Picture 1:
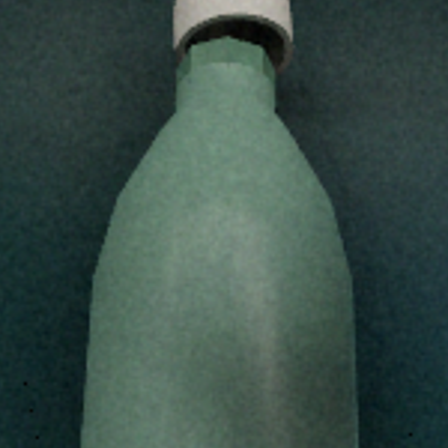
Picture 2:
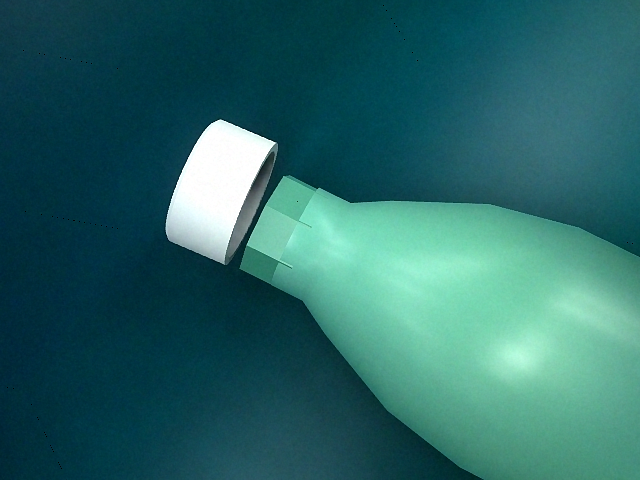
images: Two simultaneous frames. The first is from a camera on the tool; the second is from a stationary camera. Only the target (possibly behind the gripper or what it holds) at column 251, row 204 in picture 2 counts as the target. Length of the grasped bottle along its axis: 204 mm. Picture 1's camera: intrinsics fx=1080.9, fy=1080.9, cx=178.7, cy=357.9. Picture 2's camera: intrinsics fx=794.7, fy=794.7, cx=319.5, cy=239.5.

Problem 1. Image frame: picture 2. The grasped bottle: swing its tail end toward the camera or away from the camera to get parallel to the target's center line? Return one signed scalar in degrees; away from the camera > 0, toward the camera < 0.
1
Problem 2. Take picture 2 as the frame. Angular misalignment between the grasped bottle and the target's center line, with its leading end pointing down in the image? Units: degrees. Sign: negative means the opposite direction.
-3
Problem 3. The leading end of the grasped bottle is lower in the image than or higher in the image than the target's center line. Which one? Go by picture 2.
Lower
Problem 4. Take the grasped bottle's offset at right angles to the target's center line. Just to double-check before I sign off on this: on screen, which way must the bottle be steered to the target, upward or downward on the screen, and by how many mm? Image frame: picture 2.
Upward, 2.4 mm
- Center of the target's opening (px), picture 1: (234, 53)
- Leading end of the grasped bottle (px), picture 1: (225, 69)
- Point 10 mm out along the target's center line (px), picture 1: (236, 85)
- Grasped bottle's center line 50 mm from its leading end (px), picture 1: (222, 239)
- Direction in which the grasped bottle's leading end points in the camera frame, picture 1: [0.03, -0.91, 0.41]
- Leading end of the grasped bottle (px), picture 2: (264, 221)
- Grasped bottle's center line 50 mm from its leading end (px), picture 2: (460, 318)
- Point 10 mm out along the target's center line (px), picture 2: (291, 221)
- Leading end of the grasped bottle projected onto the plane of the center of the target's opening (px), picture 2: (247, 214)
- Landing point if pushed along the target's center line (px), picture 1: (225, 56)
